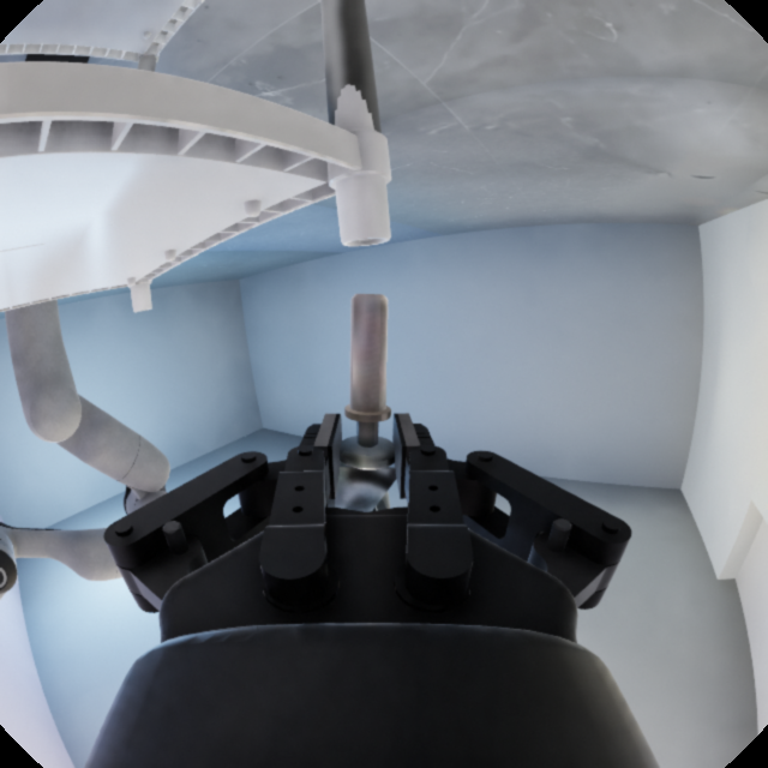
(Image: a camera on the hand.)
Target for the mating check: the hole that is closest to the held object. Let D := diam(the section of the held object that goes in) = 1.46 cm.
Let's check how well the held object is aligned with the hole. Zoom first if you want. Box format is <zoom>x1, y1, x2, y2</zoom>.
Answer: <zoom>260, 180, 510, 430</zoom>
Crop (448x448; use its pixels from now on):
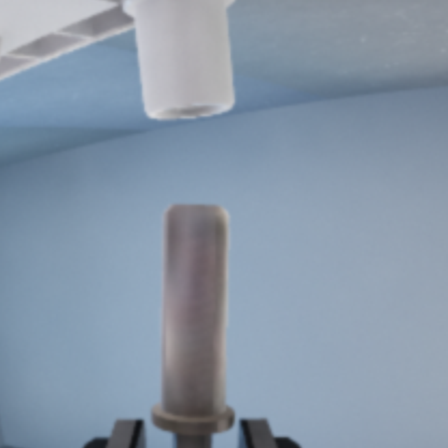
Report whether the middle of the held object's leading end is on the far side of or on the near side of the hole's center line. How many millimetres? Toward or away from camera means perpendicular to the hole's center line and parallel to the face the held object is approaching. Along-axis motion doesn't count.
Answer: Can't tell exactly from this view: somewhere between 14.0 mm to the near side and 1.0 mm to the near side. I'd look again from closer, or from another side.
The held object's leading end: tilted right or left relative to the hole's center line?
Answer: right
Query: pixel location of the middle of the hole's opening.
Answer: (190, 111)
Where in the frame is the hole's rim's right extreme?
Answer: (224, 108)
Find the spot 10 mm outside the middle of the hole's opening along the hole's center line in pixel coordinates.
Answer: (194, 154)
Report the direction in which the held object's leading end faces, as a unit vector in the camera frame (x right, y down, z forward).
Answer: [0.04, -0.97, -0.23]
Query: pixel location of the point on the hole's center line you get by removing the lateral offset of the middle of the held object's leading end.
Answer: (199, 205)
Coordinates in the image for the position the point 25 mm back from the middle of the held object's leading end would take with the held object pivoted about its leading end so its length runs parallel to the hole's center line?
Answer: (207, 316)
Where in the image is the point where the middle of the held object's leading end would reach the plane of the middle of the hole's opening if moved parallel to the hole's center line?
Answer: (186, 109)
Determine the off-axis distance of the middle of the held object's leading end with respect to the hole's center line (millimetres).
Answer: 3.9
